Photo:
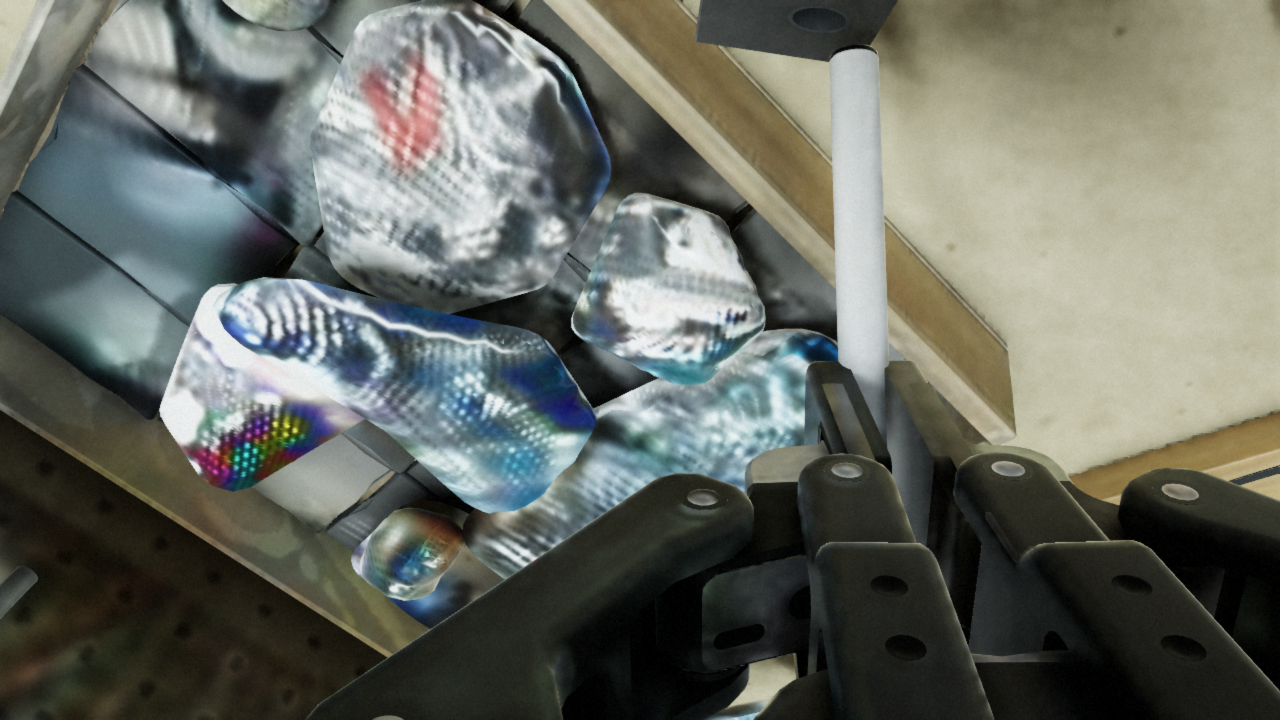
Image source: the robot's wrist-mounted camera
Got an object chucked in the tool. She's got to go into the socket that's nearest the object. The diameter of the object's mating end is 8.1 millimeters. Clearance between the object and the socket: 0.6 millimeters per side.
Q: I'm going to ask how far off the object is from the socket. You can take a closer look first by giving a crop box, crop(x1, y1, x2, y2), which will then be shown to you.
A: crop(720, 0, 1060, 340)
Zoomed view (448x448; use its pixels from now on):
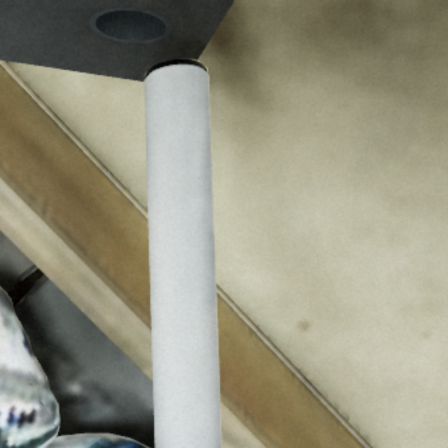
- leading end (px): (176, 69)
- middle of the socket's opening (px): (130, 26)
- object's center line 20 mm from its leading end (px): (180, 221)
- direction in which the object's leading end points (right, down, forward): [-0.01, -0.99, 0.10]
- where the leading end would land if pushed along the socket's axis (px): (184, 13)
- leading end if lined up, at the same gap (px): (122, 79)
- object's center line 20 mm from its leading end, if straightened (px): (153, 221)
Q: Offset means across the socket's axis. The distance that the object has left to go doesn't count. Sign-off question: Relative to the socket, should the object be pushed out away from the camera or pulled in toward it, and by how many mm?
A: Out away from the camera, 5 mm
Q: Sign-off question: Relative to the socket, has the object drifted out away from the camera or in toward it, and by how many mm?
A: In toward the camera, 5 mm
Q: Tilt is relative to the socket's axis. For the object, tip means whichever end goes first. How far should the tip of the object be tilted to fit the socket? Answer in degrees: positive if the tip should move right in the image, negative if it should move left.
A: +10°
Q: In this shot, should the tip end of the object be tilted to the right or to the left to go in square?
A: It should be tilted to the right.
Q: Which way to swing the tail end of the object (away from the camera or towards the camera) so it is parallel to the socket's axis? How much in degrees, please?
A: 1 degree away
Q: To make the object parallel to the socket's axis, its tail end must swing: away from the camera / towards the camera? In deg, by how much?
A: 1 degree away
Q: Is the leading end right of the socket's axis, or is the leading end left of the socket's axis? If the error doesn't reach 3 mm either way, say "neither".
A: right
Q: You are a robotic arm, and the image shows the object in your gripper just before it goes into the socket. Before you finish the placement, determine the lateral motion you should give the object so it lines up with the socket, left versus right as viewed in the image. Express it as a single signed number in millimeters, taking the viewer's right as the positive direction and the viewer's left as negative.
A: -7 mm
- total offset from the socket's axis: 8 mm
